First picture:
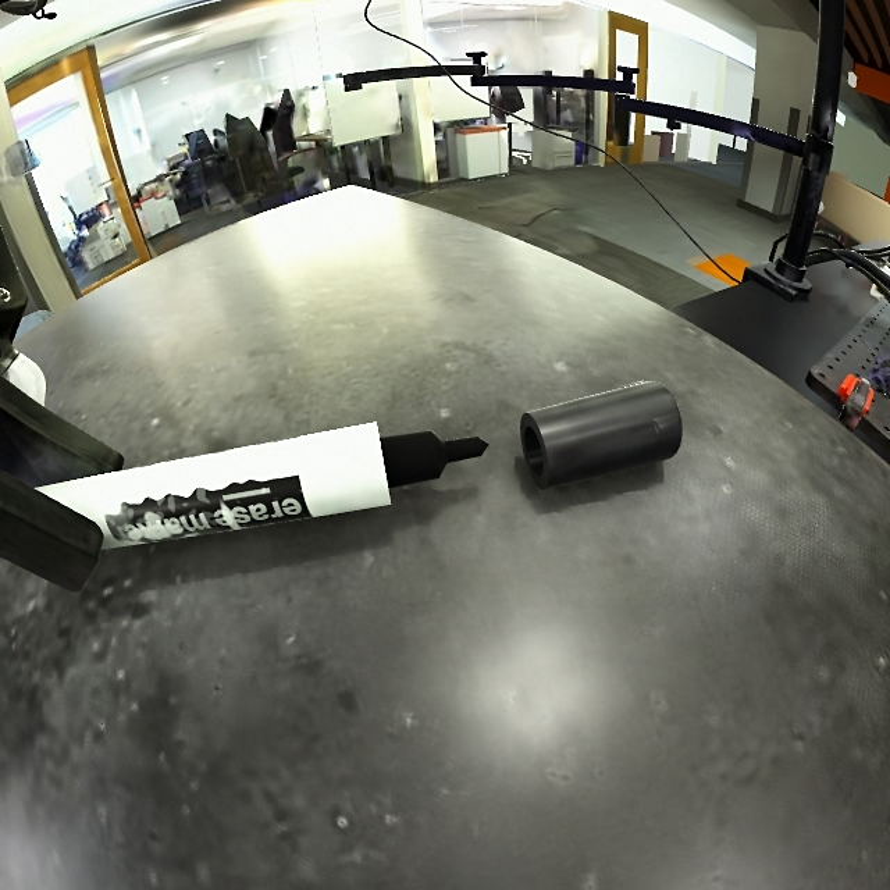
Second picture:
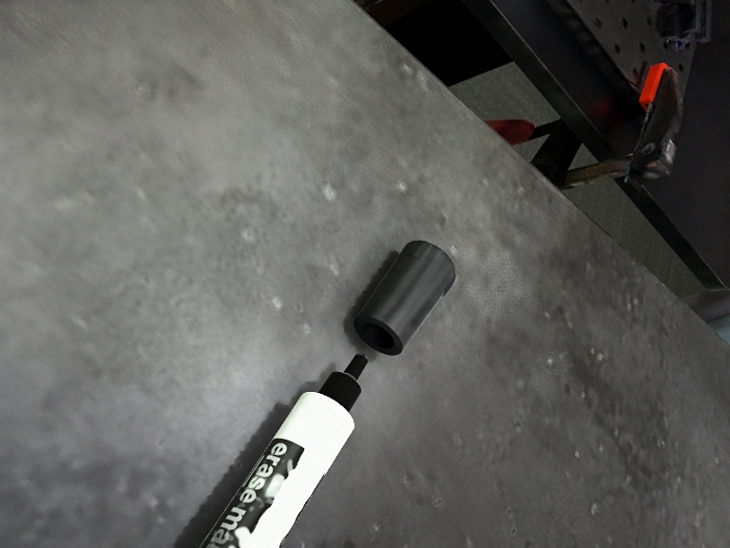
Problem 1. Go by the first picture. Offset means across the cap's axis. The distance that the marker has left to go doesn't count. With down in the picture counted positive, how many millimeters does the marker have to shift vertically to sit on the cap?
3 mm
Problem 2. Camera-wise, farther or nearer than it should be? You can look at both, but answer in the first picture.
Nearer
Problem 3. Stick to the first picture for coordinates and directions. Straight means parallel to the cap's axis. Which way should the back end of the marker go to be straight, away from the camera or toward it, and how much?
Away from the camera, 3 degrees.
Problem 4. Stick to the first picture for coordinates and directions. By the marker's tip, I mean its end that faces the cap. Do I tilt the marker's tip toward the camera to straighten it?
Yes.
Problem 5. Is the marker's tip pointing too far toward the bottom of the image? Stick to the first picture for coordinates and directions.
Yes
